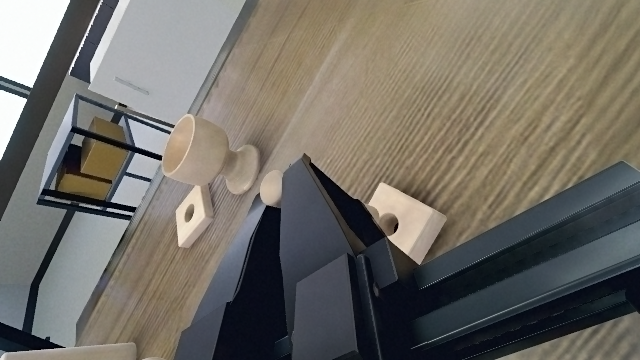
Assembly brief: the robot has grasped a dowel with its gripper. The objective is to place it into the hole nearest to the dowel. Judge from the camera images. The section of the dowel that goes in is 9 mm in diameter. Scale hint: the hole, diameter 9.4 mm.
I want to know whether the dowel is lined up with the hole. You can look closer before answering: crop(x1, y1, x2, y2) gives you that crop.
crop(340, 170, 440, 270)
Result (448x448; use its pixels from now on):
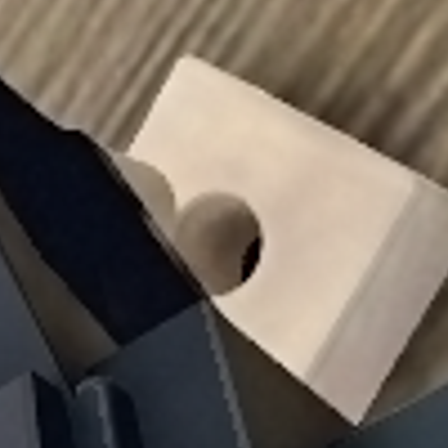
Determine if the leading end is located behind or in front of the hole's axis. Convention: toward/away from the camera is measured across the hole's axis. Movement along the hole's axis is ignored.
In front
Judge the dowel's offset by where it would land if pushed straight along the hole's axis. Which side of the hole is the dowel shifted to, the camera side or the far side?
The camera side, 4.1 mm.
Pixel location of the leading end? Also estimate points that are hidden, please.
(129, 214)
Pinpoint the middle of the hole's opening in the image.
(211, 243)
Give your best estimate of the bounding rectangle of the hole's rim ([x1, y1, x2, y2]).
[166, 192, 259, 295]
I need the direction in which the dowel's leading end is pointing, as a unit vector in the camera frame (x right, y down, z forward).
[0.61, 0.25, 0.75]
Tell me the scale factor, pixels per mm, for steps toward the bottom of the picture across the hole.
10.5
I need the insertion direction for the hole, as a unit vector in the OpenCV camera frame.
[0.66, 0.29, 0.70]
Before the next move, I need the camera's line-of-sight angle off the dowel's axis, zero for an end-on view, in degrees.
30°
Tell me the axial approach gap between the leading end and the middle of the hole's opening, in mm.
20.4 mm
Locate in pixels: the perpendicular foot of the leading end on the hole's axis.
(91, 198)
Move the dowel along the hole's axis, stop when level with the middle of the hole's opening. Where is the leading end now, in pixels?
(247, 258)
